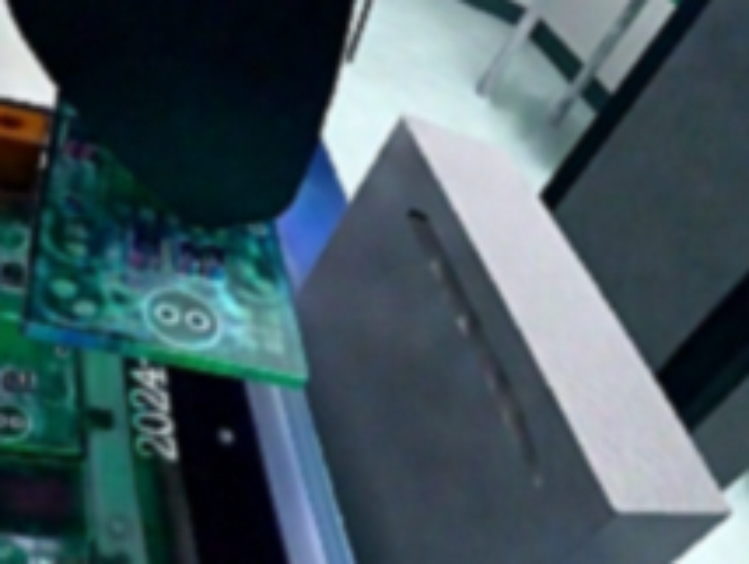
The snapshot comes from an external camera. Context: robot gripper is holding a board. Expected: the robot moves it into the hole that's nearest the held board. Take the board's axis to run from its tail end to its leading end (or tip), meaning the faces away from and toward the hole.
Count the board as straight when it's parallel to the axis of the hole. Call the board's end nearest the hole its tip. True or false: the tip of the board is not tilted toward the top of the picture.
True

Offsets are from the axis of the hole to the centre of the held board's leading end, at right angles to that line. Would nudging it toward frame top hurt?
Yes

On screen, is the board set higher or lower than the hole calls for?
higher

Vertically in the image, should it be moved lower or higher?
Lower

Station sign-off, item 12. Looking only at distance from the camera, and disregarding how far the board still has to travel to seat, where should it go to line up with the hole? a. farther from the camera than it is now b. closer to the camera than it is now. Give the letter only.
a

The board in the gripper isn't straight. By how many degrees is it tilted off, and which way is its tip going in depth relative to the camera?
3°, tip toward the camera

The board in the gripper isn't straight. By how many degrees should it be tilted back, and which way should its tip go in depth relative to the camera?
3°, tip away from the camera
